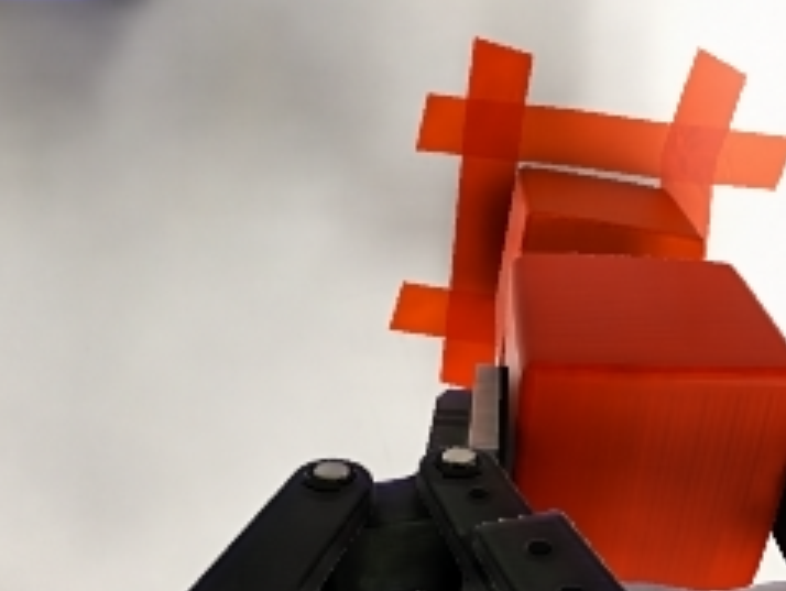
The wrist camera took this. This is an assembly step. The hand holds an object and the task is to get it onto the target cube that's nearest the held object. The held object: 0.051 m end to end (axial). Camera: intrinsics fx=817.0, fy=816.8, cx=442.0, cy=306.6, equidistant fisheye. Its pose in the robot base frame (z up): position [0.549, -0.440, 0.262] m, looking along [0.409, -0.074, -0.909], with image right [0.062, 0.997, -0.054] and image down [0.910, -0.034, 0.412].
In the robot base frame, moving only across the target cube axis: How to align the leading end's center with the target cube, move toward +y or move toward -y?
+y
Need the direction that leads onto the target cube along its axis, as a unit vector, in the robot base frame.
[0.00, 0.00, -1.00]
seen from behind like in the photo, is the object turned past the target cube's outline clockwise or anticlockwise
anticlockwise
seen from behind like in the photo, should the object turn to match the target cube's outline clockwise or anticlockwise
clockwise
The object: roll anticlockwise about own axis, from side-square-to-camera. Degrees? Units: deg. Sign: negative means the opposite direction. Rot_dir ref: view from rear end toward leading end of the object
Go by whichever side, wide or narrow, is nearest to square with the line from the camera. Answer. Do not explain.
-20
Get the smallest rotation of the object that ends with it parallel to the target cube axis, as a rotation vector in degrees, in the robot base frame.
[0, -1, 0]
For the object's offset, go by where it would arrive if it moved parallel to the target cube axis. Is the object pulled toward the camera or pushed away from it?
pulled
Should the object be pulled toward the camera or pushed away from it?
pushed
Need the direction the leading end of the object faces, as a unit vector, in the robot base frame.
[-0.01, 0.00, -1.00]
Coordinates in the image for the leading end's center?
(614, 357)
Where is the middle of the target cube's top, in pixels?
(601, 311)
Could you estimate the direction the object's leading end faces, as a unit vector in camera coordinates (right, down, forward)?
[0.06, -0.42, 0.91]
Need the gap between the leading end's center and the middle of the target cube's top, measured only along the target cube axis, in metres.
0.036
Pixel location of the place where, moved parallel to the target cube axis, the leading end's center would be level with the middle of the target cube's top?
(596, 293)
